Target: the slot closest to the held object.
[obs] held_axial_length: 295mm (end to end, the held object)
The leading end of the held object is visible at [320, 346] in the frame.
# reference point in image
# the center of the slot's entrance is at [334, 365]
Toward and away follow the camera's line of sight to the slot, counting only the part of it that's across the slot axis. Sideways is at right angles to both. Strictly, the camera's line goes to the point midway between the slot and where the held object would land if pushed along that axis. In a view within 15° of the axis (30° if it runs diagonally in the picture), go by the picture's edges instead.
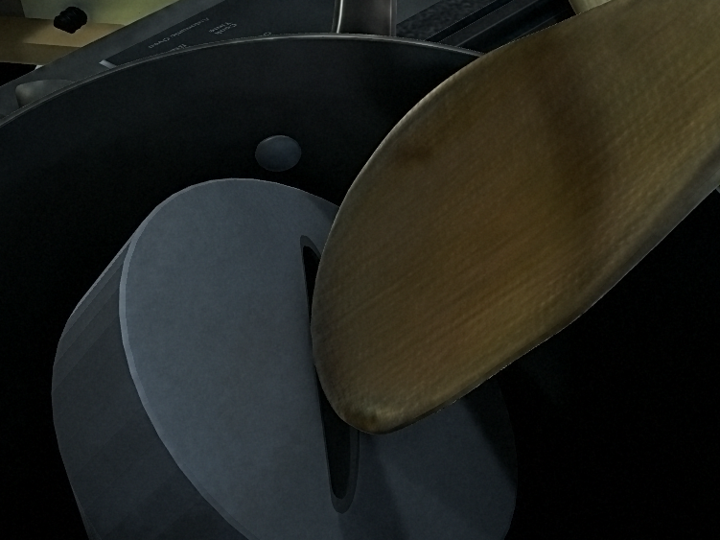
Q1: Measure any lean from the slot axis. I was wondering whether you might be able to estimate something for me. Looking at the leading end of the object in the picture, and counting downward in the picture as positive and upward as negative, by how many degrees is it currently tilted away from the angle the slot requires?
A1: -5°
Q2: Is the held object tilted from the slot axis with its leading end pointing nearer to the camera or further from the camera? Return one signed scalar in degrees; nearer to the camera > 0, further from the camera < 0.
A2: +1
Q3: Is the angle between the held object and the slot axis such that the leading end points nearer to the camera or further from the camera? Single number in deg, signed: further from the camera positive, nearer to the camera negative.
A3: -1
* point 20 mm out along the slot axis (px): [396, 310]
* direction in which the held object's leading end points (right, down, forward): [-0.59, 0.52, 0.62]
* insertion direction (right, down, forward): [-0.52, 0.58, 0.63]
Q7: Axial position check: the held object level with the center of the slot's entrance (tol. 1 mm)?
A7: yes
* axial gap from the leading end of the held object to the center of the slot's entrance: 0.6 mm
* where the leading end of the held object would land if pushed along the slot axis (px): [318, 347]
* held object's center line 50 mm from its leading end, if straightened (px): [489, 191]
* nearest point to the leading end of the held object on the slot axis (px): [336, 363]
